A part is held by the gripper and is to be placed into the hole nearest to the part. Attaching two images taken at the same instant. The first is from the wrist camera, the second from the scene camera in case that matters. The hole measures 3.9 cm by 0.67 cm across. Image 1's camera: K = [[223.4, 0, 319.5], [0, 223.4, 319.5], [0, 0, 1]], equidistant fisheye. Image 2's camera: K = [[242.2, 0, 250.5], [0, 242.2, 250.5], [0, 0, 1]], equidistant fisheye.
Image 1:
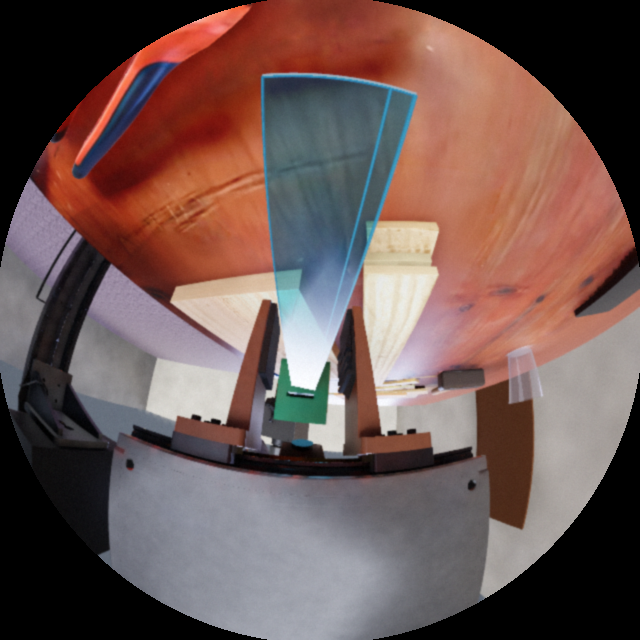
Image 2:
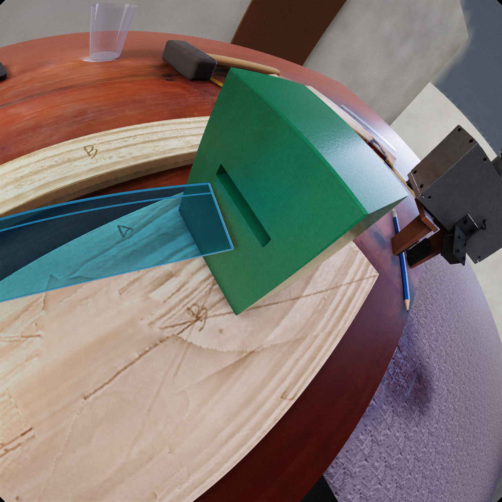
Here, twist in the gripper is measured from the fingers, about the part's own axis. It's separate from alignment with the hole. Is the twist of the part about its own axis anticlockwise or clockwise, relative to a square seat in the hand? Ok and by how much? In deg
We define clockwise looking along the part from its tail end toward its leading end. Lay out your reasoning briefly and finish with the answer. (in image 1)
Across its leading end, its midline runs from (291, 385) to (314, 390)
Square in the fingers, that would run from (291, 386) to (315, 388)
So it's rolled about 8° clockwise
Final answer: Clockwise, 8°

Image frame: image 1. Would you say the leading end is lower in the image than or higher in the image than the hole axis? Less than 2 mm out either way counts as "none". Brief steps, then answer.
Leading end at (303, 387), hole at (300, 395)
Gap along the axis ≈ 2.8 mm
Pushed straight in, it lands at (303, 387)
Its miss has a component of 7.4 px toward the top of the picture
Scale that way ≈ 0.69 px/mm
Offset = 7.4 / 0.69 = 10.7 mm
Final answer: Higher

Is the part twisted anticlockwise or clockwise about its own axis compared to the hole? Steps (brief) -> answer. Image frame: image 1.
Across its leading end, its midline runs from (291, 385) to (314, 390)
Matched to the hole, that would run from (291, 386) to (315, 388)
So it's rolled about 6° clockwise
Final answer: Clockwise

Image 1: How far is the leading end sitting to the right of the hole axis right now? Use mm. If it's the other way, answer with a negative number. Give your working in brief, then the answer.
Leading end at (303, 387), hole at (300, 395)
Gap along the axis ≈ 2.8 mm
Pushed straight in, it lands at (303, 387)
Its miss has a component of 3.4 px to the right
Scale that way ≈ 0.7 px/mm
Offset = 3.4 / 0.7 = 4.9 mm
Final answer: 4.9

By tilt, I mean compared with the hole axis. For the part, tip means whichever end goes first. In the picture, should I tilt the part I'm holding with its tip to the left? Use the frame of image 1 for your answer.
No

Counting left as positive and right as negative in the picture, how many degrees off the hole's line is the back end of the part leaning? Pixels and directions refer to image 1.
-8°

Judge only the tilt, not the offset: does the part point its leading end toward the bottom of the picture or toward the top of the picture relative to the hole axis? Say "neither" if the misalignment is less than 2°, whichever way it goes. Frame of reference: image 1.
neither

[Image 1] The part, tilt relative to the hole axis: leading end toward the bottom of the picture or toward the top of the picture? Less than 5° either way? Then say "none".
none
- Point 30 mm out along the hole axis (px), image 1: (296, 392)
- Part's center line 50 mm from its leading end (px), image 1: (303, 380)
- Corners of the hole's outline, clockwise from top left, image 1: (286, 391), (314, 394), (313, 398), (286, 396)
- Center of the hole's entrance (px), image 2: (240, 203)
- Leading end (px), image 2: (221, 213)
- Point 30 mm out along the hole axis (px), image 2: (169, 221)
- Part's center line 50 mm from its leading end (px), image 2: (99, 234)
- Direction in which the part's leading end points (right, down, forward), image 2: [0.84, -0.19, 0.51]
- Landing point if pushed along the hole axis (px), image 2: (226, 212)

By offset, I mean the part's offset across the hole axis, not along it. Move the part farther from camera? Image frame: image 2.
No

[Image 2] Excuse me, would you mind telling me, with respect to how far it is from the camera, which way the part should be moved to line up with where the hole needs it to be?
Nearer the camera
